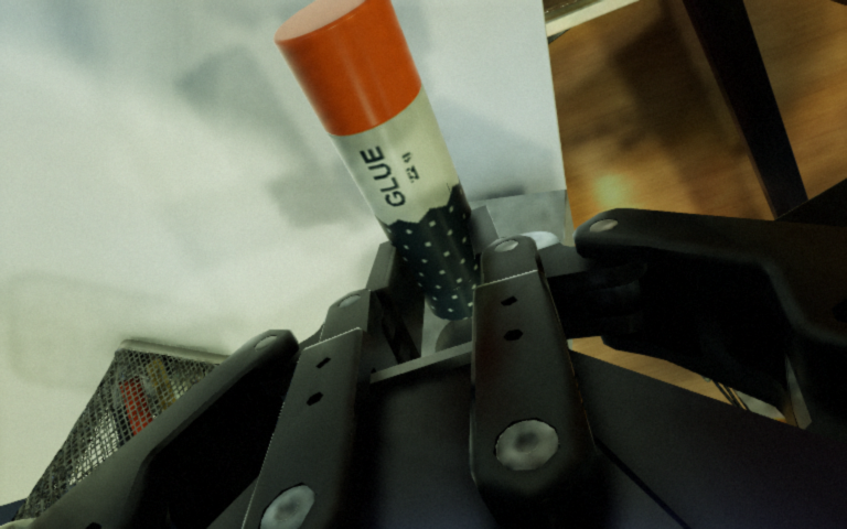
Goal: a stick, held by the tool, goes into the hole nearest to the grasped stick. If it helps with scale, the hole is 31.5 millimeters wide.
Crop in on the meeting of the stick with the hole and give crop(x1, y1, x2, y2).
crop(250, 0, 730, 480)
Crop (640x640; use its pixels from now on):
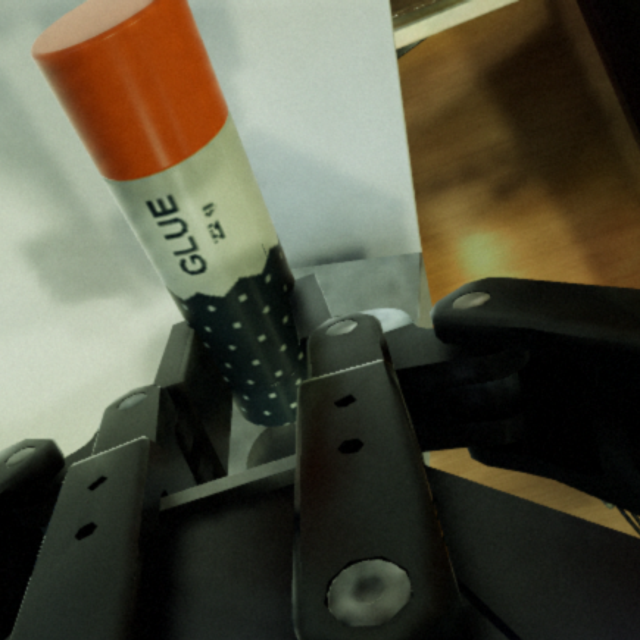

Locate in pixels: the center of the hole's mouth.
(299, 457)

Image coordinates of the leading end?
(281, 386)

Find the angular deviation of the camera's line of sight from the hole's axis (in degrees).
36°

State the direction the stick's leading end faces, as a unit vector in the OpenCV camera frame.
[0.36, 0.65, 0.66]

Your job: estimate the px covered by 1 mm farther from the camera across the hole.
2.9

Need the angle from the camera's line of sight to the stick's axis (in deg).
43°

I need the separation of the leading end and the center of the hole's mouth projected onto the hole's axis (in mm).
24.5 mm

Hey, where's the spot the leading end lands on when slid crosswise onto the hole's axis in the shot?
(272, 406)

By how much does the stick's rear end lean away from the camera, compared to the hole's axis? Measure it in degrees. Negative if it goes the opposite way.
1

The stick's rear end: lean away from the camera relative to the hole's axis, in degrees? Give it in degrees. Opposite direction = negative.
1

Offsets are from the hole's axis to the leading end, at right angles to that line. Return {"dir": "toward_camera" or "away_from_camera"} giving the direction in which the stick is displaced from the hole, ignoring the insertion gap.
{"dir": "away_from_camera"}
